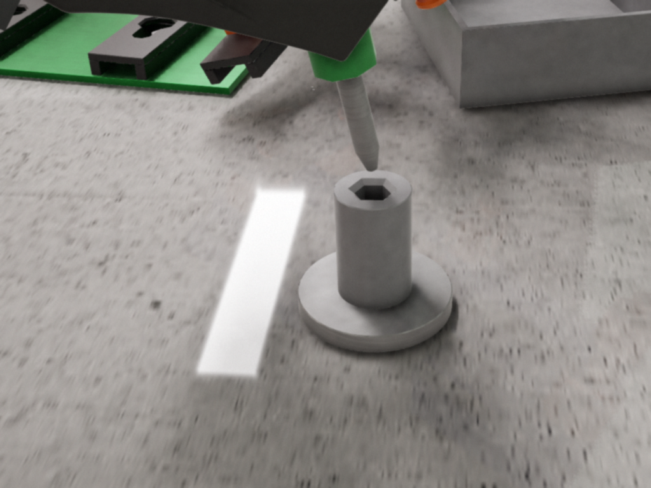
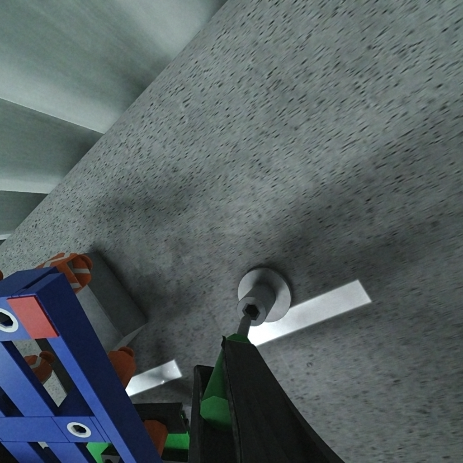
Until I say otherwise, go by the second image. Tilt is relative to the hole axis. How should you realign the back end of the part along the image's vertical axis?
Tilt it up
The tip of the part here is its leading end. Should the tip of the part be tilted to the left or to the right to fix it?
The tip should be tilted to the right.
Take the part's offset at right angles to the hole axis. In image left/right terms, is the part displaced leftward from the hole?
Yes
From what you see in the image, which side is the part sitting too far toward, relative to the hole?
The left
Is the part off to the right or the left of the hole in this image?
The left
